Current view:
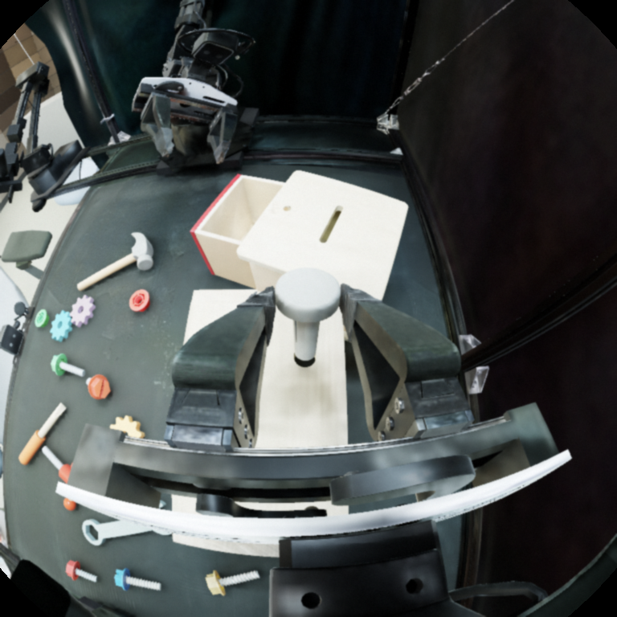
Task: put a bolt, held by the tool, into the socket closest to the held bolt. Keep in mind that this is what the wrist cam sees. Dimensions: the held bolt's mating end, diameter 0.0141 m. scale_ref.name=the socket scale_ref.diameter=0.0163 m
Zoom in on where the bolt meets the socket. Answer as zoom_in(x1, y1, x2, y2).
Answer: zoom_in(250, 290, 360, 400)
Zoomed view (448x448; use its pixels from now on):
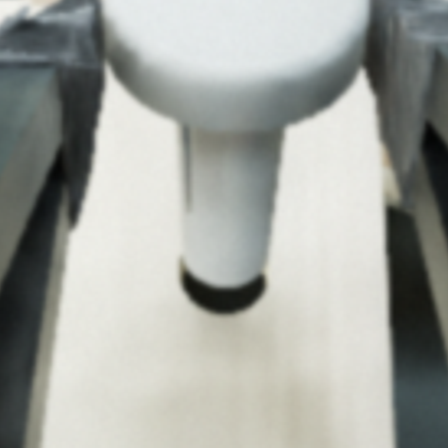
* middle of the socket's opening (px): (224, 270)
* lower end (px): (225, 253)
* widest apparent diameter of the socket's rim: 91 px
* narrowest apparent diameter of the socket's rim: 86 px
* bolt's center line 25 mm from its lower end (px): (229, 148)
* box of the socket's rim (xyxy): [178, 227, 269, 314]
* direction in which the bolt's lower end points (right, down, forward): [-0.04, 0.72, 0.69]
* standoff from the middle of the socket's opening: 23.5 mm
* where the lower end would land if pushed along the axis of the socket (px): (224, 291)
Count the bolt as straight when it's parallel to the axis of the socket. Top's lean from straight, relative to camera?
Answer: 20° away from the camera.
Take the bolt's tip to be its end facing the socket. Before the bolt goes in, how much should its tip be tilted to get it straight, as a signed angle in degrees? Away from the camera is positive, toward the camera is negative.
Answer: +20°
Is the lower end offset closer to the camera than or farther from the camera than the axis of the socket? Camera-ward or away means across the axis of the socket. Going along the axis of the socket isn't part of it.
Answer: closer
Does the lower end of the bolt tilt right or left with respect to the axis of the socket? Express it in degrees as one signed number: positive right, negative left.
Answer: -1
